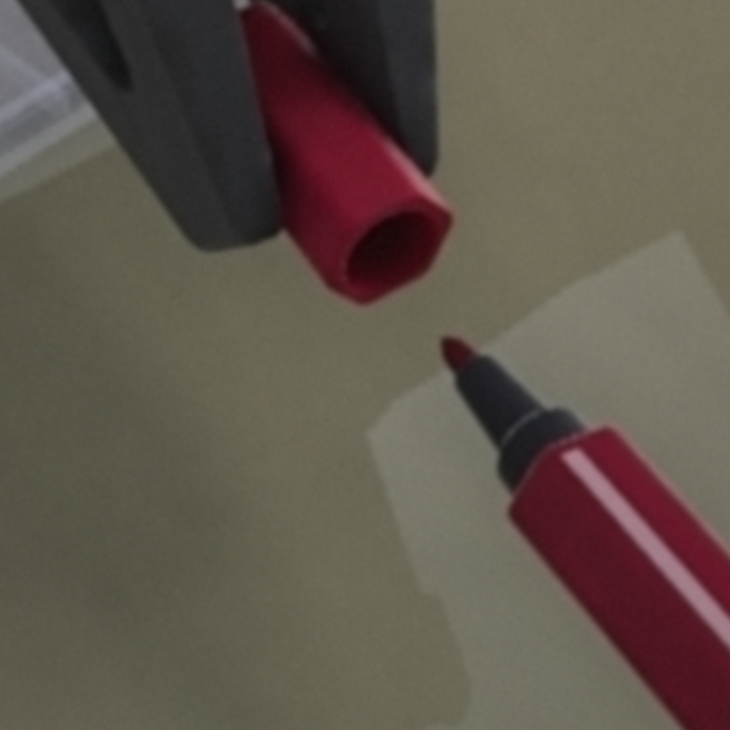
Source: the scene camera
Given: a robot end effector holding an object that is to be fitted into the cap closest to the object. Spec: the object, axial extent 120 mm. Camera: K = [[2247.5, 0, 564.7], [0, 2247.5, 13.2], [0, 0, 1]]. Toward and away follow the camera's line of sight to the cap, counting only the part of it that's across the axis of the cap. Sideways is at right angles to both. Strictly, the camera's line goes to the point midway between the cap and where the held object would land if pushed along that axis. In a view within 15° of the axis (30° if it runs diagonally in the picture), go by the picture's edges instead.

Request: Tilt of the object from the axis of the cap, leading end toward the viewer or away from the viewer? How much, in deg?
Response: 6 degrees away

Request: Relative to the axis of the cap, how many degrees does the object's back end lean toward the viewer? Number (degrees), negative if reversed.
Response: 6

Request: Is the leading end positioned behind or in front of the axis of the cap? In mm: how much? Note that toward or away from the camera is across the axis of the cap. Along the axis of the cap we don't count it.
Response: 2.3 mm behind
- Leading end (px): (442, 337)
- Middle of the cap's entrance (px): (391, 252)
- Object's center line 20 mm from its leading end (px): (589, 505)
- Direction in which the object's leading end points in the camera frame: [-0.55, -0.49, 0.67]

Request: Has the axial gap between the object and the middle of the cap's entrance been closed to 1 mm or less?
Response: No
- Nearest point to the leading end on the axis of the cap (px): (442, 316)
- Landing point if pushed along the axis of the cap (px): (392, 273)
